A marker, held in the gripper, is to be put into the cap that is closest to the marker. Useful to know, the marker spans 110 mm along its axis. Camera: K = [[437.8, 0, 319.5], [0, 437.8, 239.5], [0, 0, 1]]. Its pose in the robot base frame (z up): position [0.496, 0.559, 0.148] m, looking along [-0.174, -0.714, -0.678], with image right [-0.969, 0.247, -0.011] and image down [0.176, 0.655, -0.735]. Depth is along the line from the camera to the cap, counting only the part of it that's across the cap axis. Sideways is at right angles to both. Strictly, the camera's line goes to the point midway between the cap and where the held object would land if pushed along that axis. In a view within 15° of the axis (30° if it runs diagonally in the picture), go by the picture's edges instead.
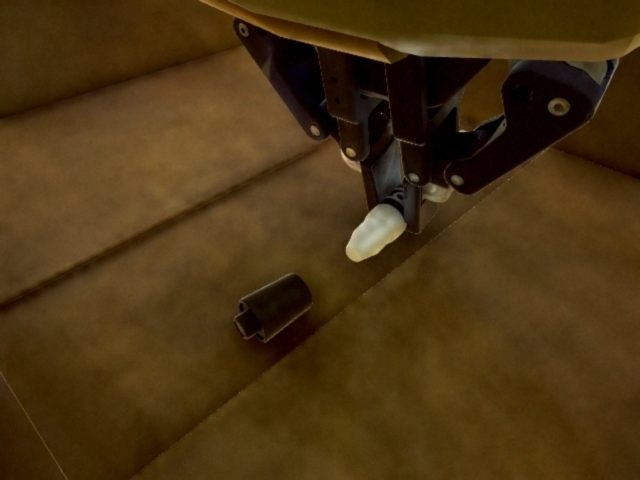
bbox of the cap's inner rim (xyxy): [288, 273, 312, 306]
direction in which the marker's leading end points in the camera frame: [-0.62, 0.55, -0.56]
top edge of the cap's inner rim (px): (289, 274)
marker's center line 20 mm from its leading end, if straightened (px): (385, 233)
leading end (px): (353, 254)

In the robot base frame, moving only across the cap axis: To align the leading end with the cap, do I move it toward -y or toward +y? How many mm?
2 mm +y
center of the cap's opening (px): (300, 290)
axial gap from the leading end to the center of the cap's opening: 31 mm

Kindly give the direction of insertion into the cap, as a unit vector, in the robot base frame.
[0.89, 0.45, 0.00]

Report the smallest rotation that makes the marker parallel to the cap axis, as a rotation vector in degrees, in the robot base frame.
[1, -1, -10]

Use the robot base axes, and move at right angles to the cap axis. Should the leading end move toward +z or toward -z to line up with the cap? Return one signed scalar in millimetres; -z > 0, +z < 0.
-2
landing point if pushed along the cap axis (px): (296, 290)
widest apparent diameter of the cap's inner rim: 38 px
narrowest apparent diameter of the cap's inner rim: 15 px

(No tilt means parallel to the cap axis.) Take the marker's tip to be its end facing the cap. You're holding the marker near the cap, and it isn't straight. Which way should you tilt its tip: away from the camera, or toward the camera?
away

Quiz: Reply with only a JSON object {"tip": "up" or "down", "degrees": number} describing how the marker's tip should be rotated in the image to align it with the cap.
{"tip": "up", "degrees": 9}
